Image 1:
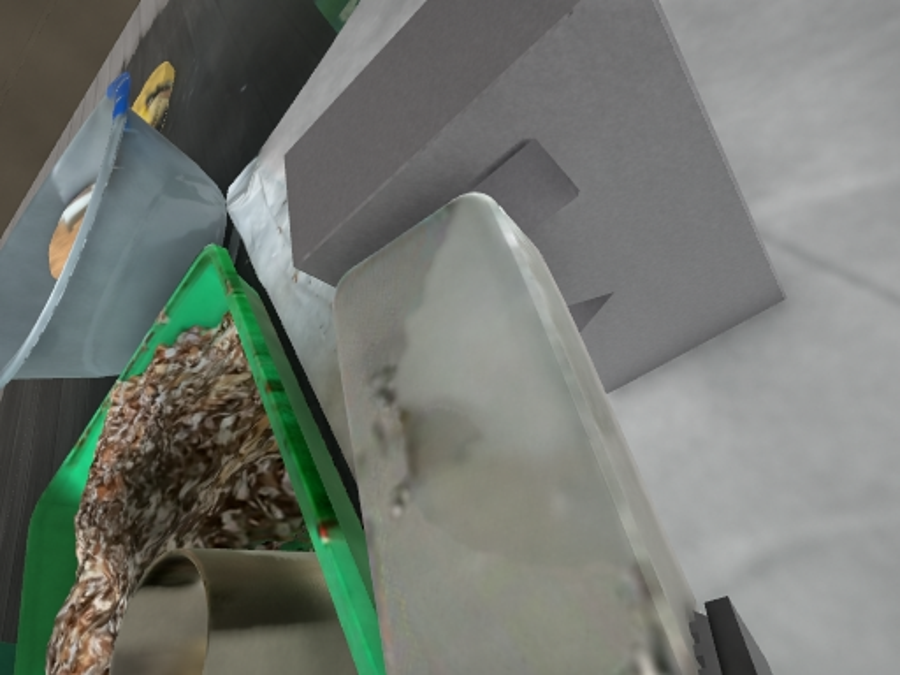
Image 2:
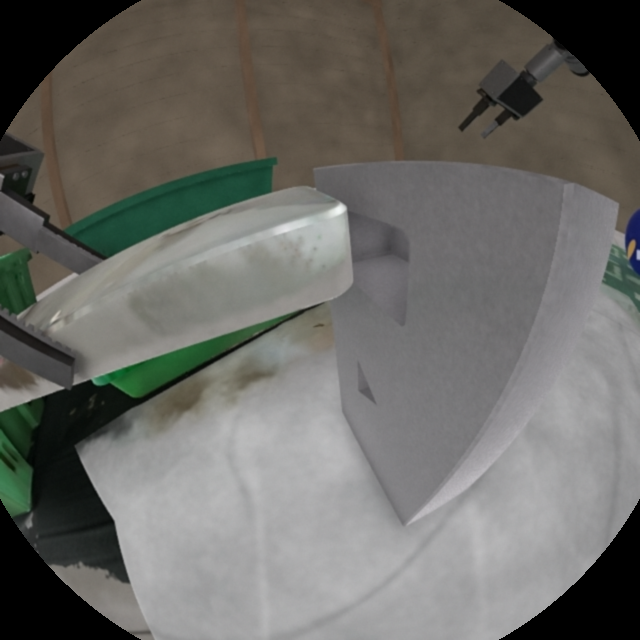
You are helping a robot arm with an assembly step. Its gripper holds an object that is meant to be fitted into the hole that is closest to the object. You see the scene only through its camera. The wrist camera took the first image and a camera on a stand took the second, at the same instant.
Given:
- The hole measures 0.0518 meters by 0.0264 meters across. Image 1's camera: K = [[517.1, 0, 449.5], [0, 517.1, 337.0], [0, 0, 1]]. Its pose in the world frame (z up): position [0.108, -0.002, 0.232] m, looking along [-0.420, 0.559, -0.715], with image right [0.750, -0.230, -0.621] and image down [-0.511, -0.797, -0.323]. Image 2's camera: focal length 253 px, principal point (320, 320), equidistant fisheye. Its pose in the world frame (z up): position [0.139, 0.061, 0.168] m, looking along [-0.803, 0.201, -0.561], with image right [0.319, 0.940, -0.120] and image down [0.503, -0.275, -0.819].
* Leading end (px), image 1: (427, 255)
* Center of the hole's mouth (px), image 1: (475, 229)
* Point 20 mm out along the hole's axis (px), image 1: (497, 285)
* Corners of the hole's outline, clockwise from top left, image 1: (371, 264), (529, 131), (582, 193), (435, 301)
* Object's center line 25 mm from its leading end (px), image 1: (450, 336)
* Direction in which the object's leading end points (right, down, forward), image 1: [-0.23, -0.83, 0.51]
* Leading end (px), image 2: (330, 226)
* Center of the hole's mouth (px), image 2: (359, 253)
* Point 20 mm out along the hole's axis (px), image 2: (299, 267)
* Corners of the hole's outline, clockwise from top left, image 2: (327, 204), (409, 231), (404, 329), (334, 265)
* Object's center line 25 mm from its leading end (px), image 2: (259, 245)
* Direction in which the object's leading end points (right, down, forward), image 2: [0.94, -0.30, 0.15]
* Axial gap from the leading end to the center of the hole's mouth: 5 mm
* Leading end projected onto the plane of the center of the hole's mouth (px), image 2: (342, 224)
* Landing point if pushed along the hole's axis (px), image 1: (424, 243)

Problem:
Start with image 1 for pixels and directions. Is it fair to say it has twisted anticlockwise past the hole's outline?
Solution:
No

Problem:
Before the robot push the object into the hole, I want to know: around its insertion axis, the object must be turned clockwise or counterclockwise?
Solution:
Counterclockwise

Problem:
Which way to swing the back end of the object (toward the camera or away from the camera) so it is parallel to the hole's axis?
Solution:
Toward

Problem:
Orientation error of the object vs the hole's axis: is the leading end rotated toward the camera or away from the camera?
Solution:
Toward

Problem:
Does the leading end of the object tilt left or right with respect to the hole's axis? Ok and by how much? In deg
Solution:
Right, 1°

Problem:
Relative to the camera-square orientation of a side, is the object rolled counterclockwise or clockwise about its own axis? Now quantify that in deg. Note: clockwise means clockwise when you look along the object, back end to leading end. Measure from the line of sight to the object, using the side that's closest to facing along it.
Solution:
Counterclockwise, 25°
